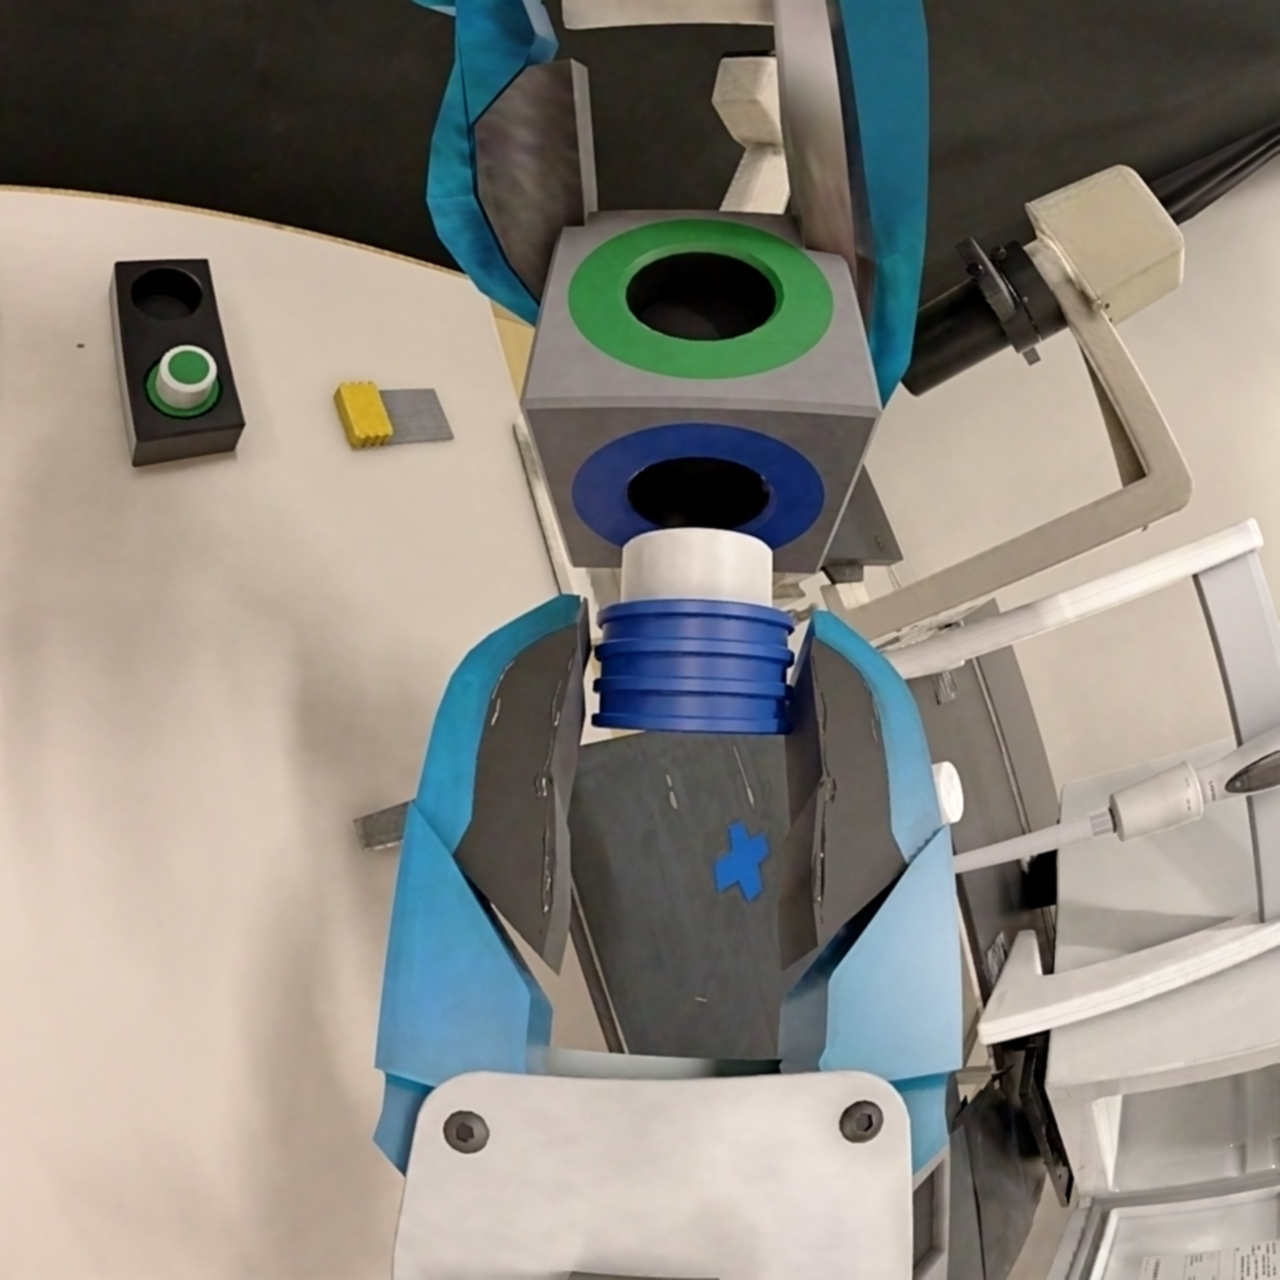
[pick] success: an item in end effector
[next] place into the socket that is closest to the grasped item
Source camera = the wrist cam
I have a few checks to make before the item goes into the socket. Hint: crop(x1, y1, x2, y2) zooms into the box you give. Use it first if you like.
crop(540, 410, 980, 850)
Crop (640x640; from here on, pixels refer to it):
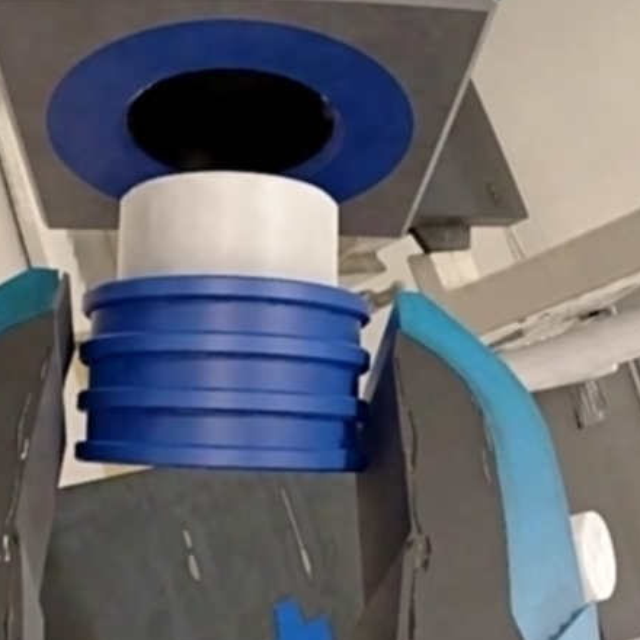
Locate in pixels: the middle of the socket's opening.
(229, 136)
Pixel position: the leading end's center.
(229, 201)
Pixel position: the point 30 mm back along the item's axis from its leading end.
(223, 404)
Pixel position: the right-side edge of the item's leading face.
(336, 205)
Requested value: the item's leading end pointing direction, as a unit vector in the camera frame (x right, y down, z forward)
[0.04, -0.99, 0.12]
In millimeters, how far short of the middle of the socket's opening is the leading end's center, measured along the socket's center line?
13.6 mm
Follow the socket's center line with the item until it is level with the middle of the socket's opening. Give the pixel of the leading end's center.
(229, 125)
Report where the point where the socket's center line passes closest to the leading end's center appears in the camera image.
(229, 211)
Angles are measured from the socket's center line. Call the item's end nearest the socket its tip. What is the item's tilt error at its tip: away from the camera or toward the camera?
The tip is off by 14° toward the camera.
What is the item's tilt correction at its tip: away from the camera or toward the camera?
The tip needs 14° away from the camera.
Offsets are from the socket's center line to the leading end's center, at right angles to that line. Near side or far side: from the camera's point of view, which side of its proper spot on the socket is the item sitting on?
Near side
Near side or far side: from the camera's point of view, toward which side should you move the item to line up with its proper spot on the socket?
Far side
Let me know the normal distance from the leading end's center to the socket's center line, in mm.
3.0 mm
